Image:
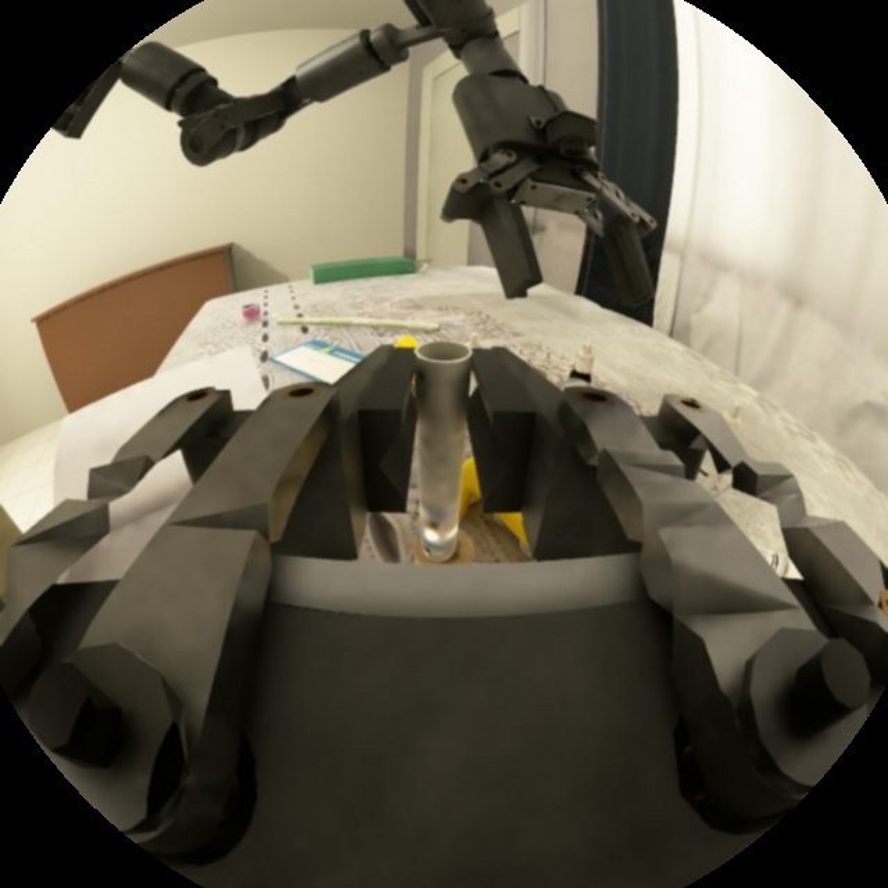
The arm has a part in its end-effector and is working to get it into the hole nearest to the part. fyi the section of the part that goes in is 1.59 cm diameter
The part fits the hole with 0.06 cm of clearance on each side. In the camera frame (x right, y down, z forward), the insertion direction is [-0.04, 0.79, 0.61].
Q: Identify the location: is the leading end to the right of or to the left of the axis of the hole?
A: left
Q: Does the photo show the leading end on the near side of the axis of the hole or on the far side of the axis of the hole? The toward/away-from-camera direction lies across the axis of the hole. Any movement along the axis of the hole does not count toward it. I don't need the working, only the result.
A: near side
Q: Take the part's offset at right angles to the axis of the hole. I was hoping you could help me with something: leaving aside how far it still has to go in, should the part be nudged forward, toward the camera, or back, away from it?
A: back
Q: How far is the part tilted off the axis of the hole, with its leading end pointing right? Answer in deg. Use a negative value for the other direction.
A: +1
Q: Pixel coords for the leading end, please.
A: (438, 551)
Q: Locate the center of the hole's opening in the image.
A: (444, 548)
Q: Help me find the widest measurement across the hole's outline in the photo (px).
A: 35 px
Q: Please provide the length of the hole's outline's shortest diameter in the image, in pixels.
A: 28 px
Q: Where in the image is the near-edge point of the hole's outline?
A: (443, 562)
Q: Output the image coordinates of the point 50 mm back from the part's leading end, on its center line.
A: (440, 474)
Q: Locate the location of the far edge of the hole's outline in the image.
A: (445, 534)
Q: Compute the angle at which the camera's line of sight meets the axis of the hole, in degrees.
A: 36°
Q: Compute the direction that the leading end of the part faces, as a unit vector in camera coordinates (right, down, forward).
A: [-0.03, 0.79, 0.61]
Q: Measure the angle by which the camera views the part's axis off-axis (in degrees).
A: 35°
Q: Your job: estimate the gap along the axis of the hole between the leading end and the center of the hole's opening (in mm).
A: 2.0 mm
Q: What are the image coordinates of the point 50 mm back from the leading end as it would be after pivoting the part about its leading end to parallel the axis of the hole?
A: (442, 473)
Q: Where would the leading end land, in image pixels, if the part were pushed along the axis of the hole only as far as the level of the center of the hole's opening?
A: (438, 553)
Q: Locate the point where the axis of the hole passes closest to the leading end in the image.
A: (444, 545)
